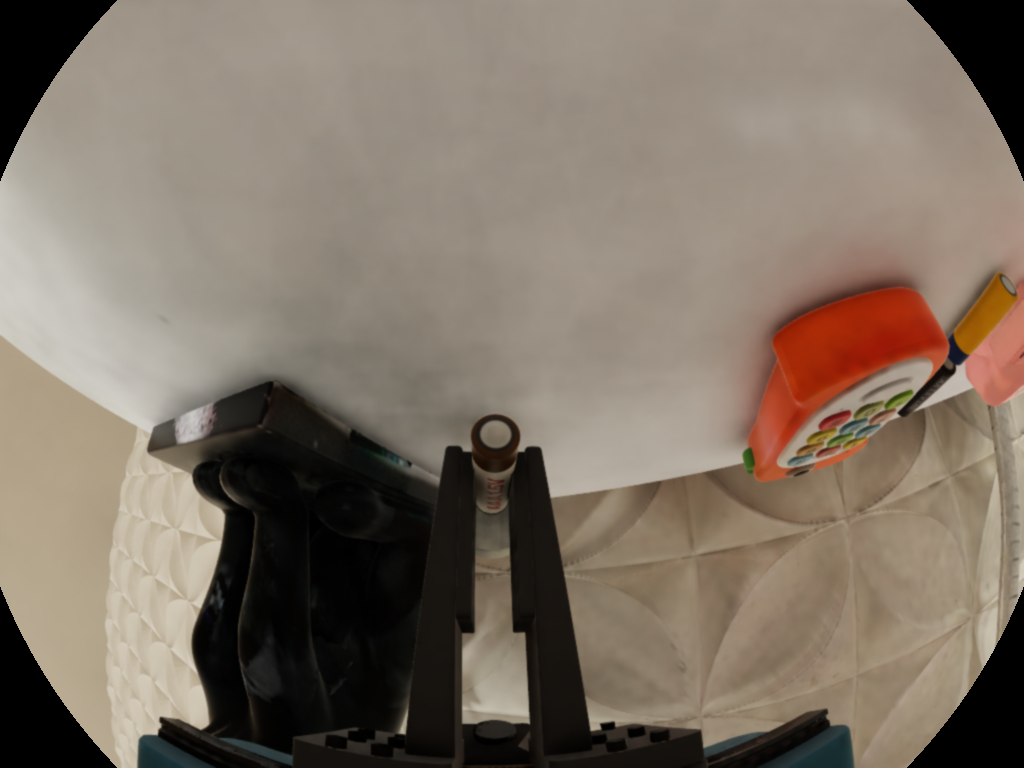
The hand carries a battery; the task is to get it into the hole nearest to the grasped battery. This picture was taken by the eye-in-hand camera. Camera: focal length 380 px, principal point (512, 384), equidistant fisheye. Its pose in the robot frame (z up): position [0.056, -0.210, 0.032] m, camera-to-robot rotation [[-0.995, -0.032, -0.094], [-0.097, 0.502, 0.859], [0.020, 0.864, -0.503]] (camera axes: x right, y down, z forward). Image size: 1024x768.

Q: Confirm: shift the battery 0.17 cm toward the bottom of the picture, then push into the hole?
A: Not yet. That move goes the wrong way. Swing the battery's rear end 4° toward the bottom of the picture, pivoting on its leading end. Move the battery 0.17 cm toward the top of the picture. Then push it straight in.
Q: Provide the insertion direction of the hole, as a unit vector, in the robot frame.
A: [-0.05, 1.00, 0.00]
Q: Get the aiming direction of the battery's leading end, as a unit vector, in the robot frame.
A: [-0.03, 1.00, 0.08]
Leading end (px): (491, 497)
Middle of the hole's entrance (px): (491, 498)
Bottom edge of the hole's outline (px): (491, 514)
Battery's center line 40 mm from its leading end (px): (495, 440)
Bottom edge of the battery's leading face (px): (491, 513)
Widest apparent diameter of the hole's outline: 35 px
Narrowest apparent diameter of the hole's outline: 33 px
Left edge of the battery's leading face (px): (474, 497)
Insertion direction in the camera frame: [-0.05, 0.50, 0.86]
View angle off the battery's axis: 18°
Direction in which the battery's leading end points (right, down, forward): [-0.07, 0.57, 0.82]
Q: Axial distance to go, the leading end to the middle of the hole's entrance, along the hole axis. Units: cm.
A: Hard to tell when looking along the axis: probably 0.00 to 1.30 cm. A side view would help.
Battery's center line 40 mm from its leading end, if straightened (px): (491, 454)
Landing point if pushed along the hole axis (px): (491, 503)
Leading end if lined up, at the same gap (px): (491, 492)
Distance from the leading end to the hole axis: 0.17 cm
